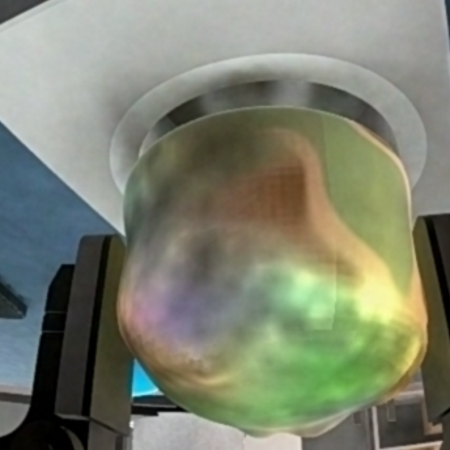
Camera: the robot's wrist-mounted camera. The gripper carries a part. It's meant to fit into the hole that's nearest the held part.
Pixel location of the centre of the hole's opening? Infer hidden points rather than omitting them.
(269, 174)

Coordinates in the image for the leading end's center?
(265, 196)

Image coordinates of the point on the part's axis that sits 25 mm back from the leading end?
(269, 299)

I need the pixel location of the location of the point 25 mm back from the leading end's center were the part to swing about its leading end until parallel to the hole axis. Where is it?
(269, 300)

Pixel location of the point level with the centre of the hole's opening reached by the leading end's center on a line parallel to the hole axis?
(264, 163)

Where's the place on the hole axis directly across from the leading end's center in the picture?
(270, 206)

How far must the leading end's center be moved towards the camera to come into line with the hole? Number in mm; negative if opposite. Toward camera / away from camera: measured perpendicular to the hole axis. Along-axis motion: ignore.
-4.5

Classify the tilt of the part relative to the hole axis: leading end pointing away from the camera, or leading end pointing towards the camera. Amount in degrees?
0.9° away
